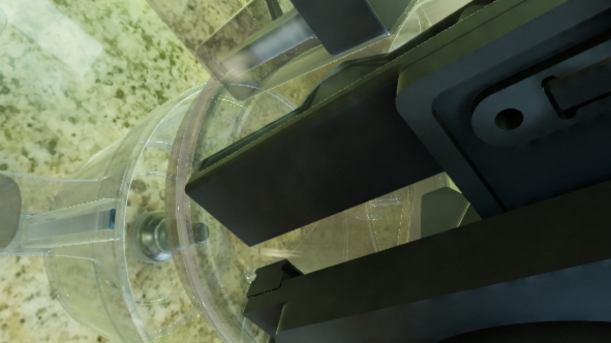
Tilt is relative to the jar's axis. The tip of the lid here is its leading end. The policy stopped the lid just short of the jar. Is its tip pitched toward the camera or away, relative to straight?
Its tip is pitched away from the camera.
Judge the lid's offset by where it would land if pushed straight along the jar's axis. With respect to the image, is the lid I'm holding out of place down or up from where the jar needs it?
up
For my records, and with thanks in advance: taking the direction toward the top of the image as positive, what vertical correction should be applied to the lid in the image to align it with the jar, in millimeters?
-15 mm
